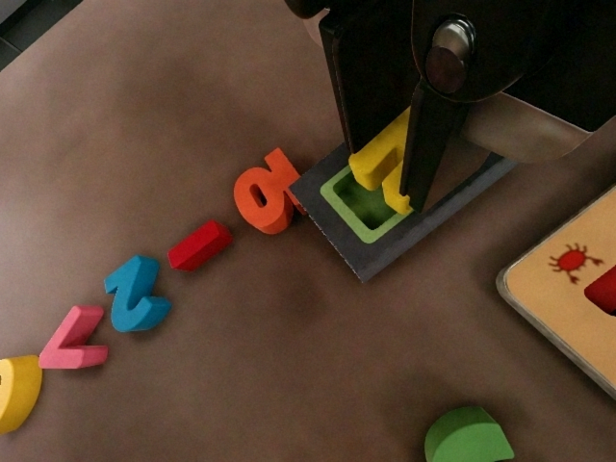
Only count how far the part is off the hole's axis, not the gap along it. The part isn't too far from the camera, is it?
Yes, it is.
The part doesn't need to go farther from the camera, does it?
No, it doesn't.
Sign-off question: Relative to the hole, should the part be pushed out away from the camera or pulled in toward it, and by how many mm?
In toward the camera, 4.8 mm
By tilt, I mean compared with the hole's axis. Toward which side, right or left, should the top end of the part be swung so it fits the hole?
right
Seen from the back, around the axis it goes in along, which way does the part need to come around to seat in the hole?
Clockwise
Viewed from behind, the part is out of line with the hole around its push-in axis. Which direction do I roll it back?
Clockwise
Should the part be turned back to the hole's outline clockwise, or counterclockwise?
clockwise
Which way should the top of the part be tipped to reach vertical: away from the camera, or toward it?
away
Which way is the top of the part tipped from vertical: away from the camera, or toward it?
toward
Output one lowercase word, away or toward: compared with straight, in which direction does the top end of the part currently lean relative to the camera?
toward
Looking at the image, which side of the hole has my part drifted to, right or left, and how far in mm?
Right, 7.0 mm
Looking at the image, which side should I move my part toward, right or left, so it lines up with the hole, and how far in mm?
Left, 7.0 mm
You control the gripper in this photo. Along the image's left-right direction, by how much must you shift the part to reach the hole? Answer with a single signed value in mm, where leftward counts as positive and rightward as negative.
+7.0 mm
